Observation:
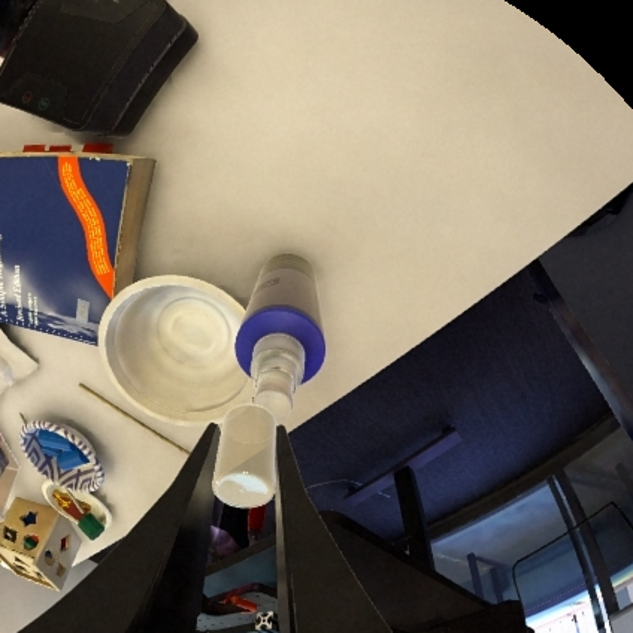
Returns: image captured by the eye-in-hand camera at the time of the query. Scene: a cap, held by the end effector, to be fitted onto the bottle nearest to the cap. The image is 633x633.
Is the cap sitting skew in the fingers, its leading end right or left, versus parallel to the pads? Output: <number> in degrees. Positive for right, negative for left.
0
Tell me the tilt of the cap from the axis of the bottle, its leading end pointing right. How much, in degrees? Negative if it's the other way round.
-3
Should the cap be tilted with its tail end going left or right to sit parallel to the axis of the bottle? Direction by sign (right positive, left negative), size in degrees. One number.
-3
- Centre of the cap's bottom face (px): (249,424)
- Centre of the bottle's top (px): (272,407)
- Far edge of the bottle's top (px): (269,422)
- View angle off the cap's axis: 43 degrees
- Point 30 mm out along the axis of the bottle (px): (265,458)
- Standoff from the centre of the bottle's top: 12.6 mm
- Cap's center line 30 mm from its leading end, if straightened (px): (238,481)
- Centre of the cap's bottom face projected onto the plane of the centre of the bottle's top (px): (253,405)
